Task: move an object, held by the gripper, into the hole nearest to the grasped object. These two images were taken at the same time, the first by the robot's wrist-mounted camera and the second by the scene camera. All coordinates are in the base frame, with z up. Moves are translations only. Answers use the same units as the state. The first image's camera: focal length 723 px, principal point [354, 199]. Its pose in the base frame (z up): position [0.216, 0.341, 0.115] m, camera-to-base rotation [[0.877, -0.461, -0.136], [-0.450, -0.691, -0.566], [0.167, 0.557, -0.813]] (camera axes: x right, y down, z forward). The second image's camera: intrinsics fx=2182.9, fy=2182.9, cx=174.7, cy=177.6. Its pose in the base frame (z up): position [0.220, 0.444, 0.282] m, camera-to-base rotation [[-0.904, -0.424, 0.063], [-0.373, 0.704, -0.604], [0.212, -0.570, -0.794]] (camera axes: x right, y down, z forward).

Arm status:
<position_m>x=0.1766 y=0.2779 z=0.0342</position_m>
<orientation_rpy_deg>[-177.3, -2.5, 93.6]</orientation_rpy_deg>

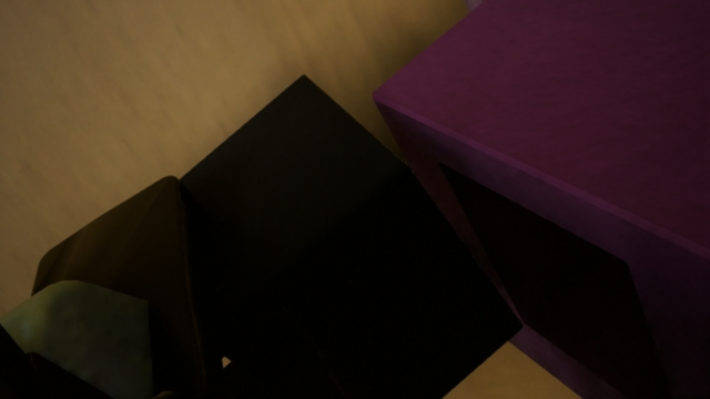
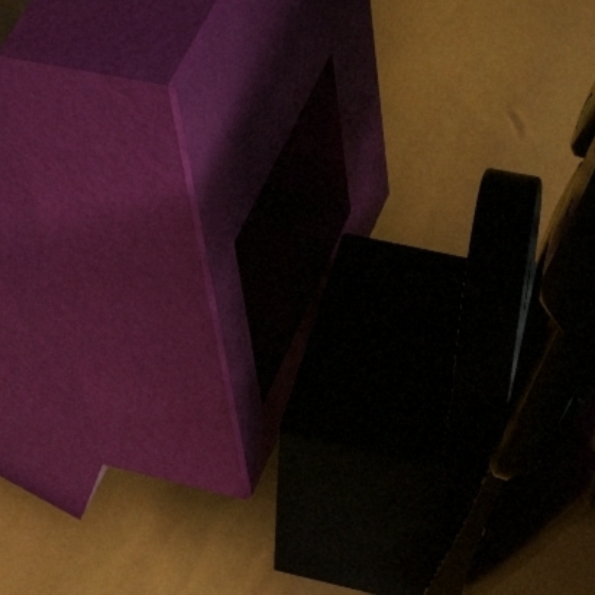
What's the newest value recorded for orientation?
[-177.3, -2.5, 93.6]
